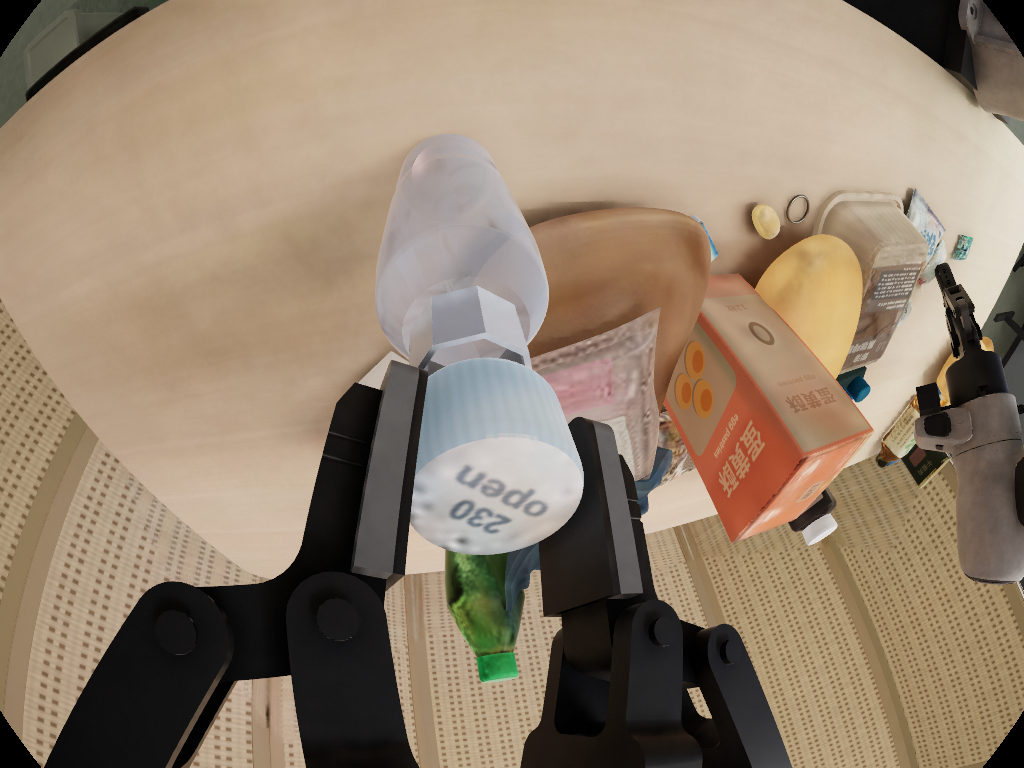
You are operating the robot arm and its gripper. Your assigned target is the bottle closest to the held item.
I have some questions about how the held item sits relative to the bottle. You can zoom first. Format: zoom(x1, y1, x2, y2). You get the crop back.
zoom(310, 240, 590, 520)
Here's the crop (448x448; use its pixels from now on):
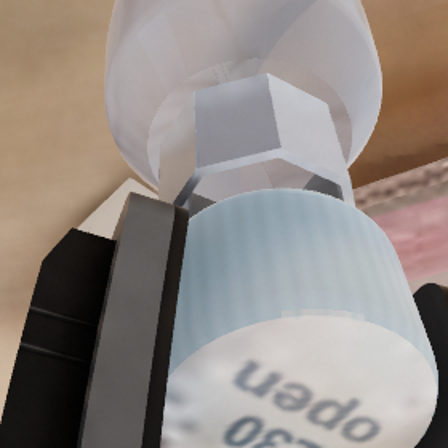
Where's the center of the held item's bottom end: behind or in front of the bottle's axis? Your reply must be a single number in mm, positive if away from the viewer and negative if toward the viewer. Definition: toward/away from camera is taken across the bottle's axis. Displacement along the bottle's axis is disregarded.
3.6
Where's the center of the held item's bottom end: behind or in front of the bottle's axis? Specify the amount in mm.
Behind, 3.6 mm
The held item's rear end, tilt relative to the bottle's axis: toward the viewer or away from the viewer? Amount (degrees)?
Toward, 11 degrees
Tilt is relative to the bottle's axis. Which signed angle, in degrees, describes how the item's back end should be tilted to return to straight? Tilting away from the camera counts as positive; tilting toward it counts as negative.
+11°
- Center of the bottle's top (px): (262, 231)
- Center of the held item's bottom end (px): (274, 296)
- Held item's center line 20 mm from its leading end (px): (294, 409)
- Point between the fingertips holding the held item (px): (286, 327)
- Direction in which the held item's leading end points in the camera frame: [-0.16, -0.55, 0.82]
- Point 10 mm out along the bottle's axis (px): (269, 285)
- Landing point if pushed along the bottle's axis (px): (267, 248)
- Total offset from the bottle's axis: 3.6 mm
